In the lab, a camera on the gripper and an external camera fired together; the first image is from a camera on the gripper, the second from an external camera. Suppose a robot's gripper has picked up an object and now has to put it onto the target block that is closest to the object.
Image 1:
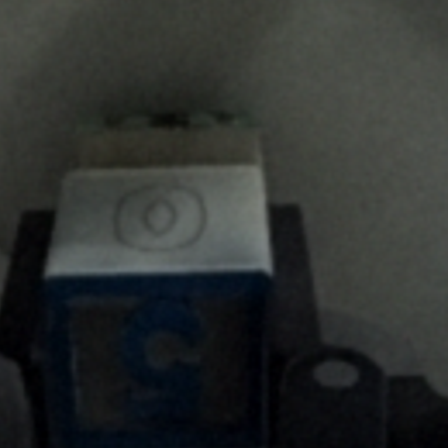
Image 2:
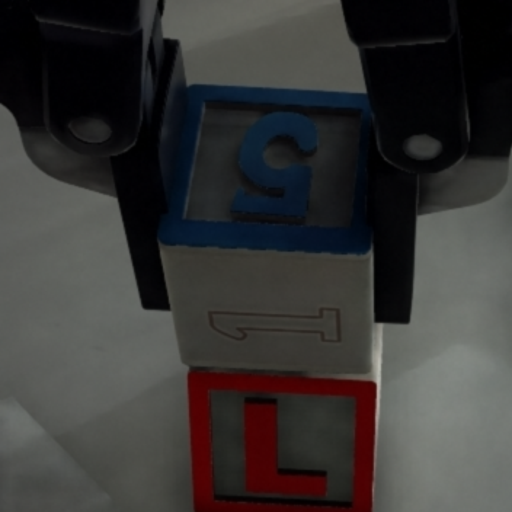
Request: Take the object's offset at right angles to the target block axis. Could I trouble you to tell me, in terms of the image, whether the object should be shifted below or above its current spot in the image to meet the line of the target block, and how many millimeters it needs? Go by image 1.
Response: Above, 3.4 mm

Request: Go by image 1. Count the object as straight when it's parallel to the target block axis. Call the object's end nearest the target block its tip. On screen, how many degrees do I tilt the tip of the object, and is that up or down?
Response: 21.3°, down
